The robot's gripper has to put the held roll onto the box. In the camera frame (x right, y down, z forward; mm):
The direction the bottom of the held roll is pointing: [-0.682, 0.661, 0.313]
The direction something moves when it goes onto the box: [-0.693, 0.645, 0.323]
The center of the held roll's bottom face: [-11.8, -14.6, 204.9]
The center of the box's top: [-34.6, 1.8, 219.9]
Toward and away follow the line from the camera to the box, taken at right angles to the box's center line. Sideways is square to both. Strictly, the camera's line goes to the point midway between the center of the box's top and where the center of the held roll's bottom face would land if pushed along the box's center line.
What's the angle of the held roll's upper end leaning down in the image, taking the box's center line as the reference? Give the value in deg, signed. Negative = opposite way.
-1

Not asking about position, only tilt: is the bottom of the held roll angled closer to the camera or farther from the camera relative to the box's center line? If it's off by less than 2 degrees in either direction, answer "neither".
neither

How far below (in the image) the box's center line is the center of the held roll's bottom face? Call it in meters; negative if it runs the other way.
+0.0030

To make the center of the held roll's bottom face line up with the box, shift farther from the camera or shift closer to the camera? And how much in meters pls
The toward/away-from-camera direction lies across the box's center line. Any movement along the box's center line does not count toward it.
0.0056 m farther
